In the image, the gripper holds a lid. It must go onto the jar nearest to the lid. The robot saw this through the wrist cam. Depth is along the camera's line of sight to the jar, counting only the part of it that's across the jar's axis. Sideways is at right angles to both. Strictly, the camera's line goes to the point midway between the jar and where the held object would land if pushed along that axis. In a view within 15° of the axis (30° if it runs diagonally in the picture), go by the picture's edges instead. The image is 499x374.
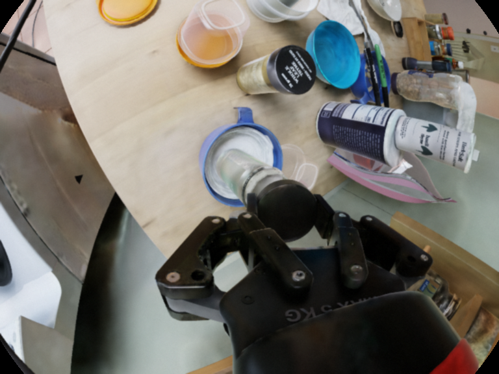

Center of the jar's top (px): [270, 195]
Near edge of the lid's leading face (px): [262, 189]
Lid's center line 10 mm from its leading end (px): [287, 214]
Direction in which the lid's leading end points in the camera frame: [-0.03, -0.31, 0.95]
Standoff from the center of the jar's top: 0.0251 m
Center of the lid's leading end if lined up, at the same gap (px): [286, 207]
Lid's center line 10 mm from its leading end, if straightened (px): [291, 214]
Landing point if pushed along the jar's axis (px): [269, 196]
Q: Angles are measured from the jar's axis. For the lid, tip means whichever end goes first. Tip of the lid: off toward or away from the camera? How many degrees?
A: Away, 21°
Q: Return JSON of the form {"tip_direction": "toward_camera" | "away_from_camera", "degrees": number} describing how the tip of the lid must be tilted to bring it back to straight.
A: {"tip_direction": "toward_camera", "degrees": 21}
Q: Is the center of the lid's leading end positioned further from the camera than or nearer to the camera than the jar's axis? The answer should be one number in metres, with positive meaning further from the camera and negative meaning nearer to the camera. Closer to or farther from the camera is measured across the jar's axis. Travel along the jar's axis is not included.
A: -0.0003
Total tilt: 24°
